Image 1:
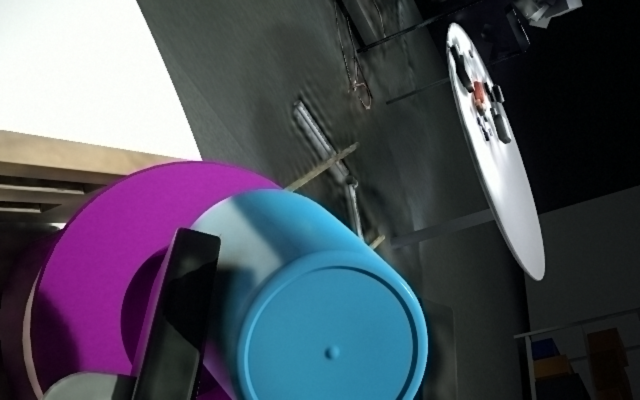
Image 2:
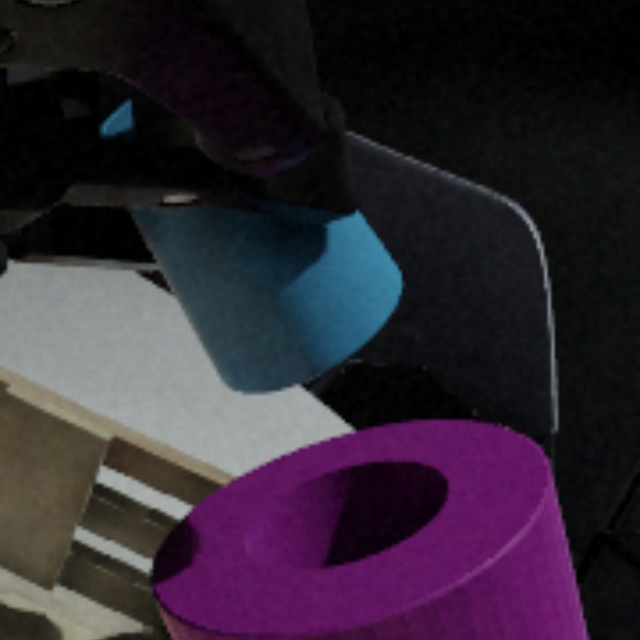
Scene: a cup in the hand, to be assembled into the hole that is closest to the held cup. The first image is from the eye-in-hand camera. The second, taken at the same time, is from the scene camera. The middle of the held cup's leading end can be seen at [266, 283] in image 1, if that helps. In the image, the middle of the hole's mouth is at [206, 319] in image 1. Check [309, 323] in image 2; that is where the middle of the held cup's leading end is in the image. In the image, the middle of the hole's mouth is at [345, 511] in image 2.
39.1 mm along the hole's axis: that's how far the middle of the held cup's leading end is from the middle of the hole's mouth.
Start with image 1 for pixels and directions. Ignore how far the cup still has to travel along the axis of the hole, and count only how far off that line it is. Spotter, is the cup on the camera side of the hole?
No

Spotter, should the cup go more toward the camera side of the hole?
Yes

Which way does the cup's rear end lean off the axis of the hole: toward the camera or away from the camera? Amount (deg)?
Toward, 12°
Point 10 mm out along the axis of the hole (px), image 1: [216, 316]
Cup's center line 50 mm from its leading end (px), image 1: [327, 347]
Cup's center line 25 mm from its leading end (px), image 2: [245, 220]
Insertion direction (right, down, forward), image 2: [0.28, 0.93, 0.22]
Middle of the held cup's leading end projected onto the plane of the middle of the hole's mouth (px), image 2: [363, 496]
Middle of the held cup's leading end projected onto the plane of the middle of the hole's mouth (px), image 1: [217, 298]
